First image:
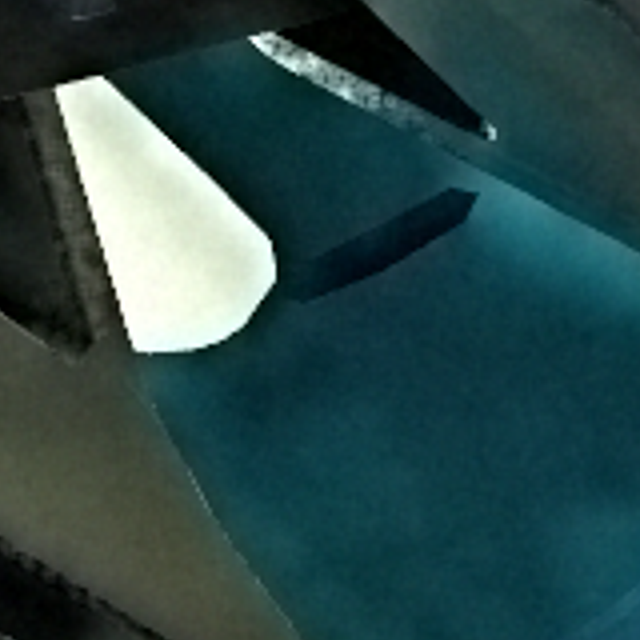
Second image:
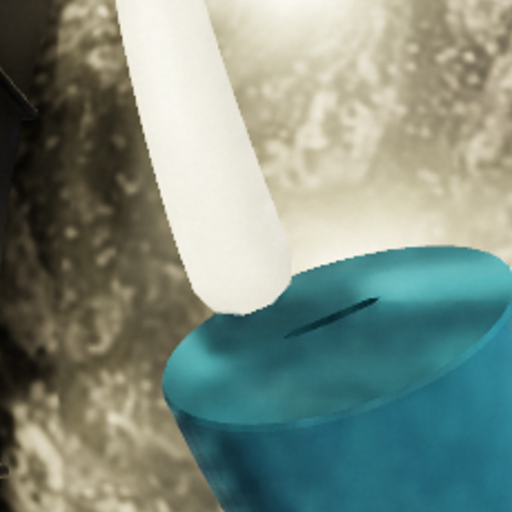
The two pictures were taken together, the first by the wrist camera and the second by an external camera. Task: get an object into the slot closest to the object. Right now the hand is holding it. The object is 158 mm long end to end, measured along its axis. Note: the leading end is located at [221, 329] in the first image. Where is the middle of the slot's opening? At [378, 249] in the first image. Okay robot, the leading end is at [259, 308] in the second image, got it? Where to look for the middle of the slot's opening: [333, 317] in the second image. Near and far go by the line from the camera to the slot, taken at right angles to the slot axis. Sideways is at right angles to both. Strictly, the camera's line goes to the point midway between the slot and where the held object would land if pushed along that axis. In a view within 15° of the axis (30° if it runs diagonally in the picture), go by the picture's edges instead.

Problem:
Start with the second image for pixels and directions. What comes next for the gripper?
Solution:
Tilt the object's tail end 3 degrees right and 14 degrees to the near side, pivoting on its leading end. Shift the object 8.3 mm right and 4.2 mm to the far side. Then push it straight in.
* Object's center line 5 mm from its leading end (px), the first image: [172, 284]
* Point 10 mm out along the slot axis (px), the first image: [302, 194]
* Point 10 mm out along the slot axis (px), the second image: [309, 245]
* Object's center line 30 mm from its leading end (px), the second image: [172, 70]
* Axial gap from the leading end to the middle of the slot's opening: 5.7 mm
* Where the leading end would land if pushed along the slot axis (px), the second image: [275, 351]
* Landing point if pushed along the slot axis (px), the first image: [266, 357]

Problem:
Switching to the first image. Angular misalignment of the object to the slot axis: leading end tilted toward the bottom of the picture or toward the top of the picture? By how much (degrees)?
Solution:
Down, 7 degrees

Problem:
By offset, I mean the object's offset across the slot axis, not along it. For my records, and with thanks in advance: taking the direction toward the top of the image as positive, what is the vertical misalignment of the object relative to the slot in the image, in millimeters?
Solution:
-8.9 mm

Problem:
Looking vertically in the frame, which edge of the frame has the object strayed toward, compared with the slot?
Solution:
The bottom edge
